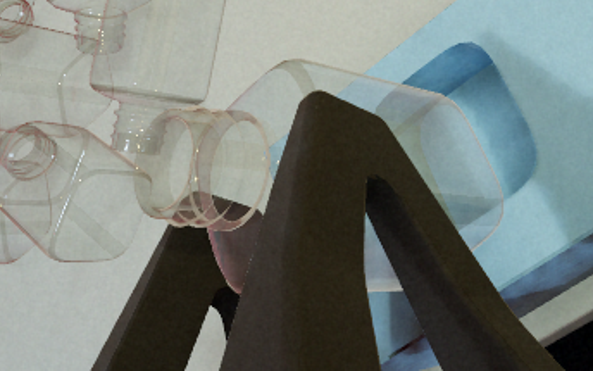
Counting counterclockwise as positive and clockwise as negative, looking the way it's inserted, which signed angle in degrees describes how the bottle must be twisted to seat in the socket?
-2.2°

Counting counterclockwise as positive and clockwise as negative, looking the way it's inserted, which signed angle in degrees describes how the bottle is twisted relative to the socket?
2.2°

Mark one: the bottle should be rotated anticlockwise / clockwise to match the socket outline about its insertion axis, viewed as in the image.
clockwise

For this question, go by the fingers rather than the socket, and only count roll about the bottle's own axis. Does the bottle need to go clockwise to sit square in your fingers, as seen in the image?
Yes

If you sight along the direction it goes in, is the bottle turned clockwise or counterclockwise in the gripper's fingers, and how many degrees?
Counterclockwise, 3.5 degrees

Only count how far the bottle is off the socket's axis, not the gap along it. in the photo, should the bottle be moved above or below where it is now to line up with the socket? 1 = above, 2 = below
1

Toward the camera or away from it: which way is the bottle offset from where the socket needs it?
Away

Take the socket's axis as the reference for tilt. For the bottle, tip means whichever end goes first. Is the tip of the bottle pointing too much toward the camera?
Yes

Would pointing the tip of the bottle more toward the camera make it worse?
Yes

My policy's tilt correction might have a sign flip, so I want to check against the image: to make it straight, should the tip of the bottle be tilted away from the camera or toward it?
The tip should be tilted away from the camera.
